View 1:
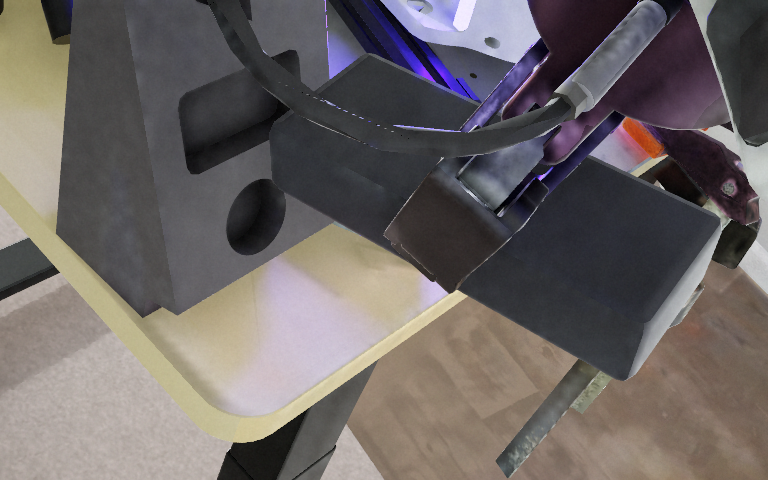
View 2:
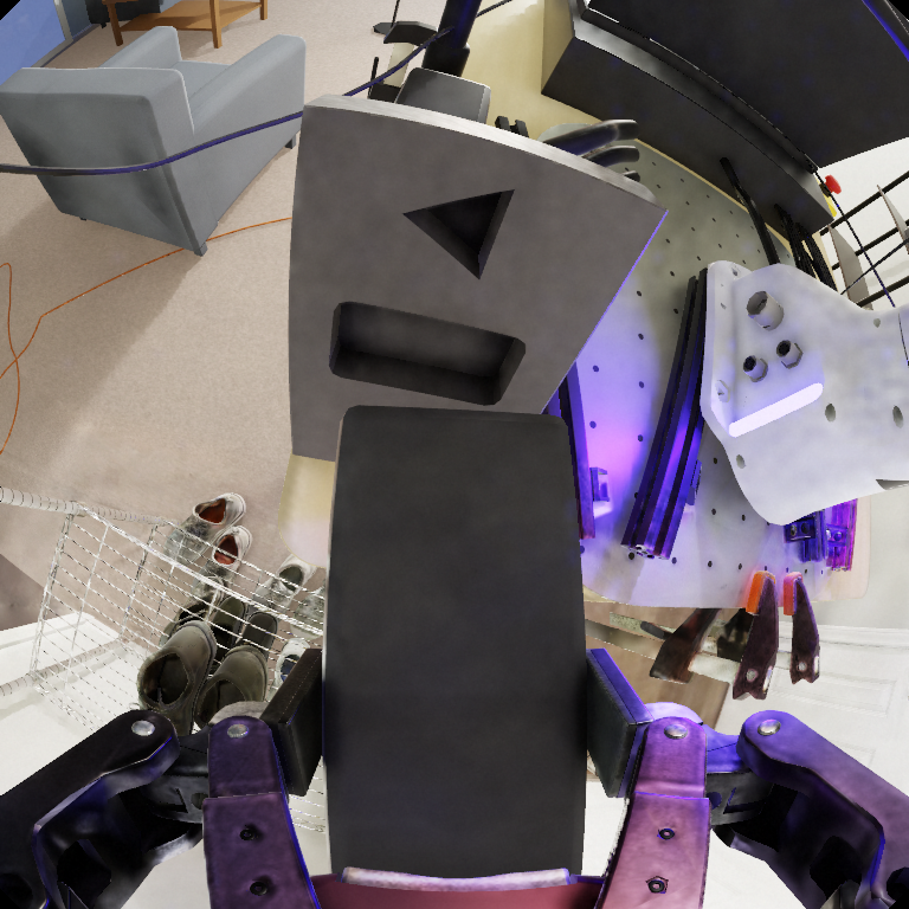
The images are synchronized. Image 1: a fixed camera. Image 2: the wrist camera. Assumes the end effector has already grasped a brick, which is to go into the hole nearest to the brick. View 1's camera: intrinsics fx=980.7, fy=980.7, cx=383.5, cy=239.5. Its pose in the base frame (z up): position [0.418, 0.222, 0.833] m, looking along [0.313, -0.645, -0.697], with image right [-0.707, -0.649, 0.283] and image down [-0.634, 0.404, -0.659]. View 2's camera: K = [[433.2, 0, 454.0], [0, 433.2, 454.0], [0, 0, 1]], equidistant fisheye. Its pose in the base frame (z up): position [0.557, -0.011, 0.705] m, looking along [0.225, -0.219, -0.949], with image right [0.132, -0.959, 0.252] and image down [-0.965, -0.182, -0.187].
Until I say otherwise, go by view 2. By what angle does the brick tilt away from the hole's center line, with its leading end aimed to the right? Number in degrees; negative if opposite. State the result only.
-2.4

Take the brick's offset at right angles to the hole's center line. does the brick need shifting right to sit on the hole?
no

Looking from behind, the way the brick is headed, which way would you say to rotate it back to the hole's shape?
Clockwise.

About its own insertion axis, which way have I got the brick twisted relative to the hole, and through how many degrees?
Counterclockwise, through 9.1 degrees.

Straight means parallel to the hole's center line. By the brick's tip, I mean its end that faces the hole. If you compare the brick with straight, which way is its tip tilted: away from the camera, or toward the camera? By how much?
Toward the camera, 11.9 degrees
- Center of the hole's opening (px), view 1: [244, 110]
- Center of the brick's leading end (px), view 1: [318, 115]
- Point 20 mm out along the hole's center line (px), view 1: [278, 122]
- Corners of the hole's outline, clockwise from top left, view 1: [176, 96], [298, 45], [304, 122], [188, 179]
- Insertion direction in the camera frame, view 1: [-0.76, -0.33, 0.56]
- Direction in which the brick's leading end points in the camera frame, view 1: [-0.80, -0.45, 0.39]
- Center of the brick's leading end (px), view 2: [452, 429]
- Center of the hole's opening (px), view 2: [423, 357]
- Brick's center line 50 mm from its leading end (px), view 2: [453, 596]
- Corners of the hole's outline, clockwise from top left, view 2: [335, 298], [531, 341], [496, 408], [328, 375]
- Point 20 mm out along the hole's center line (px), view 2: [419, 398]
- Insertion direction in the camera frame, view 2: [0.02, -0.82, 0.58]
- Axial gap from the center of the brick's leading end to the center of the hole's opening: 32.6 mm
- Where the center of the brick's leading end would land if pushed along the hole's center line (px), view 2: [454, 358]
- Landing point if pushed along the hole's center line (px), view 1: [262, 96]

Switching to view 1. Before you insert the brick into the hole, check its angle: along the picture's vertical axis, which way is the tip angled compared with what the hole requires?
Up

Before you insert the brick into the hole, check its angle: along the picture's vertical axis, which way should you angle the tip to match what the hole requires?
Down
